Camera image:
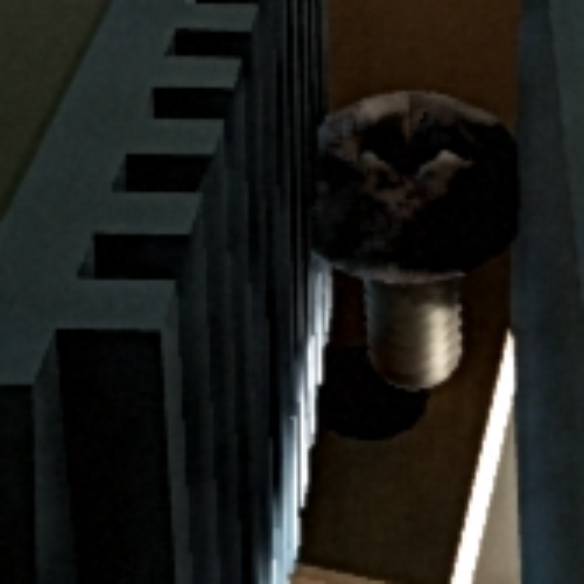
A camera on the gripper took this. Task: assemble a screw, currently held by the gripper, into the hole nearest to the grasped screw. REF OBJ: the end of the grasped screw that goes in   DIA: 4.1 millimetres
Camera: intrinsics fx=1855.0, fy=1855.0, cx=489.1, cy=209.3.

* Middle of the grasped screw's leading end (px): (414, 358)
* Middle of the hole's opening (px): (367, 391)
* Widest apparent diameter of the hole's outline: 123 px
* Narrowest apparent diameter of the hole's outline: 93 px
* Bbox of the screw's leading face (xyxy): [368, 323, 460, 394]
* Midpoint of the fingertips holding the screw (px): (412, 64)
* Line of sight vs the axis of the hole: 40.5 deg
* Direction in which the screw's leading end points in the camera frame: [-0.01, 0.70, 0.71]
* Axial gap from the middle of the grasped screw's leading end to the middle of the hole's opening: 2 mm
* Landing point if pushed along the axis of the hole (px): (411, 383)
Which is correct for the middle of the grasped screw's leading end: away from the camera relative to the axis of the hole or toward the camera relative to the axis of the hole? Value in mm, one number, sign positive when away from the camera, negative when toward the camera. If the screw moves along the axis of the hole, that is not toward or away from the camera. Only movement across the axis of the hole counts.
1
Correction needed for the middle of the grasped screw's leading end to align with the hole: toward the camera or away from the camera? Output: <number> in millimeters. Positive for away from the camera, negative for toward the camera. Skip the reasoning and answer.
-1
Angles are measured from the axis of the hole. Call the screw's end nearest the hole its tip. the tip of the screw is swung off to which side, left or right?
right
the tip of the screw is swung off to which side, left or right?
right
